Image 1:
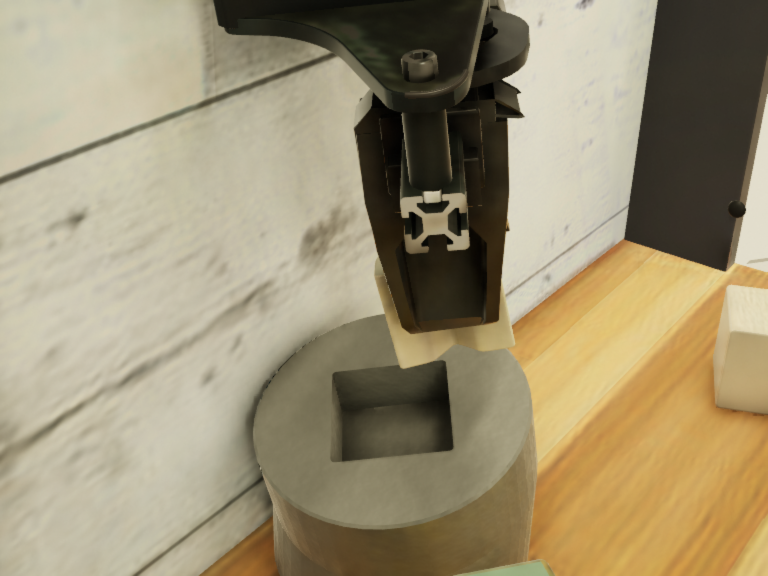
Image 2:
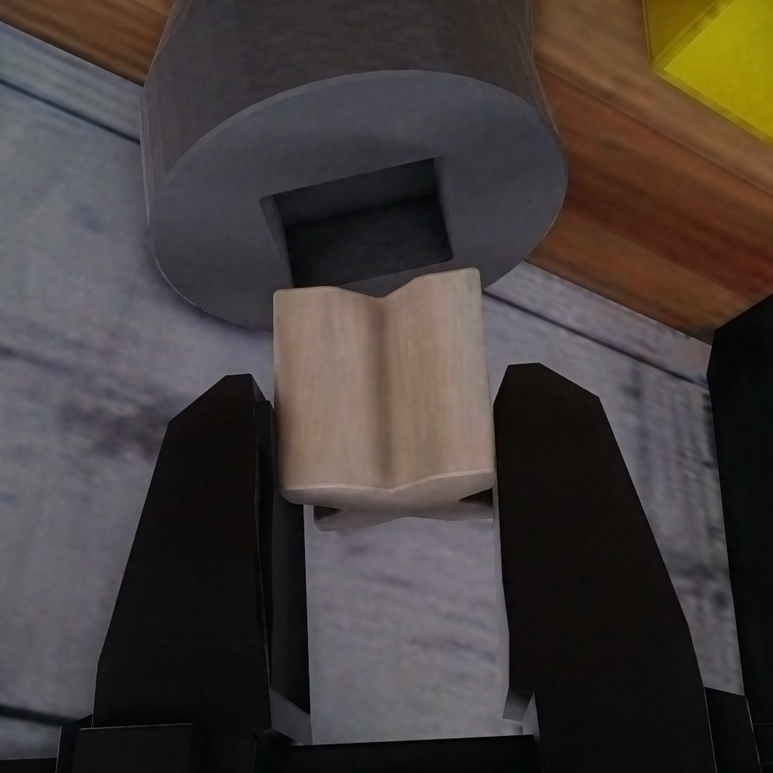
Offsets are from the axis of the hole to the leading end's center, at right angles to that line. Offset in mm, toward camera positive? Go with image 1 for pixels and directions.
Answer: 2.7 mm
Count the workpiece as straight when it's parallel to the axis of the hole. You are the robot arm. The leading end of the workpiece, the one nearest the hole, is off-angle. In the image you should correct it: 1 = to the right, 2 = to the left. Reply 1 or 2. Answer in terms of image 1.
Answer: 2
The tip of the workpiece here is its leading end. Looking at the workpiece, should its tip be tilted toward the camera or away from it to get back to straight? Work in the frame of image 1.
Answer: away
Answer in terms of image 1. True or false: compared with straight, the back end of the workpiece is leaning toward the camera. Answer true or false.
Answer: false
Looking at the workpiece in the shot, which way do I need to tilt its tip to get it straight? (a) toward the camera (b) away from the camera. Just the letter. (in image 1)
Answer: b
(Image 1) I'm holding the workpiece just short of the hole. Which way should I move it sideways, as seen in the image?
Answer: Left.
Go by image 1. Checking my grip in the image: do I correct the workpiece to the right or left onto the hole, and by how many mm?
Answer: Left, 17.5 mm
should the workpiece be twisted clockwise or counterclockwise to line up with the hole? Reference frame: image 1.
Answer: clockwise
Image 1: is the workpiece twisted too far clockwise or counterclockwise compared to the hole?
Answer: counterclockwise
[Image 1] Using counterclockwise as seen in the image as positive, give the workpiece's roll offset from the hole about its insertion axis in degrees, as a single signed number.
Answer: 3
